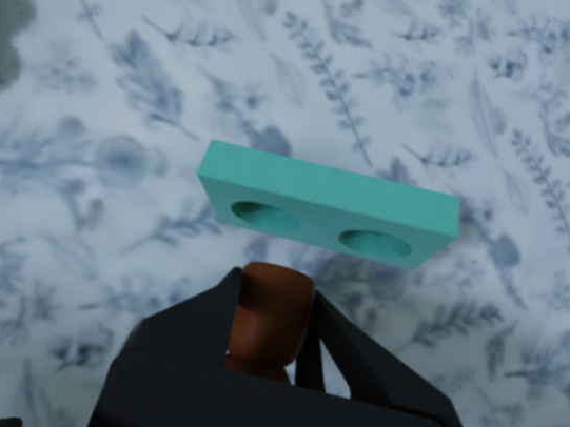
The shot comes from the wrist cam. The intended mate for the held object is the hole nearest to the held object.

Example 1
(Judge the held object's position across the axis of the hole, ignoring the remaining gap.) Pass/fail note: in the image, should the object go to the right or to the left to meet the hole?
To the left

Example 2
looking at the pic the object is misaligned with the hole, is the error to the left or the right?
to the right

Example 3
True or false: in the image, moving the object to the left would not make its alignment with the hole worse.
True
